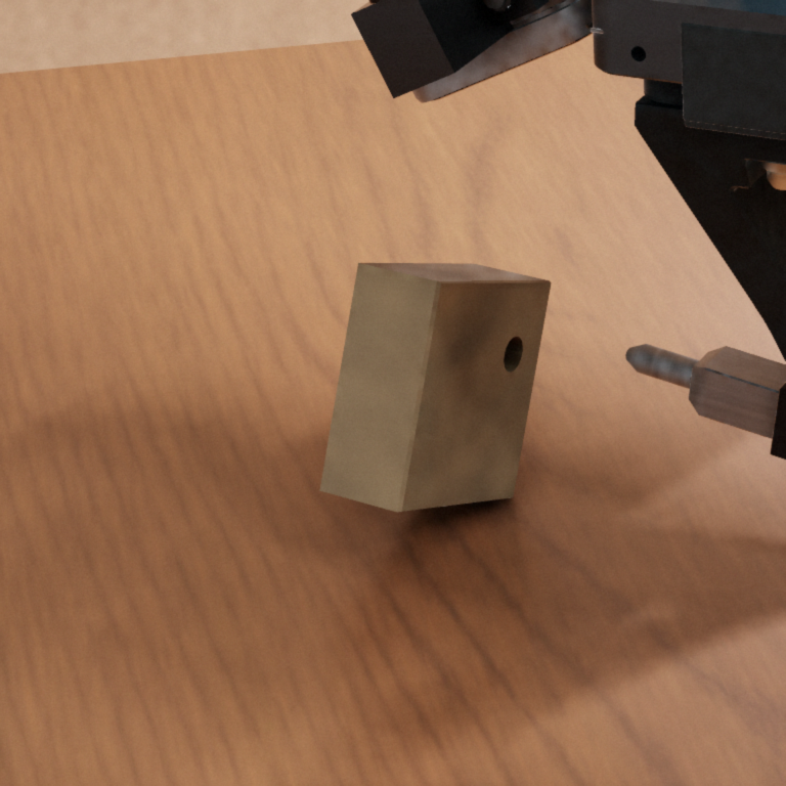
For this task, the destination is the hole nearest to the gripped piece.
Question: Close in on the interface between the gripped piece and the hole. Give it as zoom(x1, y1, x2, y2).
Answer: zoom(416, 160, 786, 530)
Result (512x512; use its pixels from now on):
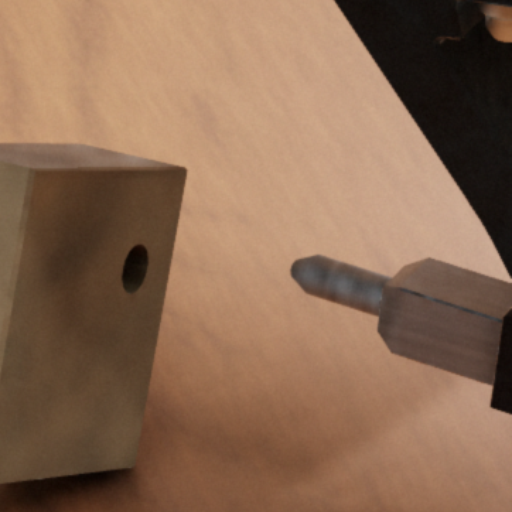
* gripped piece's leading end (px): (292, 267)
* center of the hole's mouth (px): (135, 268)
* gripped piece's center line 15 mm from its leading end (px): (396, 300)
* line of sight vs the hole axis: 62 degrees
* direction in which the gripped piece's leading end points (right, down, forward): [-0.88, -0.29, 0.38]
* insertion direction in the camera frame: [-0.84, -0.21, 0.50]
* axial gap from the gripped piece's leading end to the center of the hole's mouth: 22.1 mm
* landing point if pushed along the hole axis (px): (148, 233)

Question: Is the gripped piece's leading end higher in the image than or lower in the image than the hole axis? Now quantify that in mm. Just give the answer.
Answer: 5.1 mm higher

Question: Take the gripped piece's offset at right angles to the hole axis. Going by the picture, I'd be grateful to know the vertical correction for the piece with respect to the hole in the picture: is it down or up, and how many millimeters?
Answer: Down, 5.1 mm

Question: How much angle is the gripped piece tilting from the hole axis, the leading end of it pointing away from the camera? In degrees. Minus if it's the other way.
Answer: -7

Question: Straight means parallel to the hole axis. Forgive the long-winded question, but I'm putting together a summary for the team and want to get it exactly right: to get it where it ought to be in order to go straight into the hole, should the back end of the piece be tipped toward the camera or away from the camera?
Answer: Toward

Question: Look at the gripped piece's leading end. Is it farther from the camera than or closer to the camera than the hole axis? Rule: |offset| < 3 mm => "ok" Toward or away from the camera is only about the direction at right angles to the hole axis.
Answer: ok

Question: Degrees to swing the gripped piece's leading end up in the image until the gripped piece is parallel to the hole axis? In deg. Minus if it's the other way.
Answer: -4

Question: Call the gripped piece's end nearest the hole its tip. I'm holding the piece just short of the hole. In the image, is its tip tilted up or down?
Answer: Up
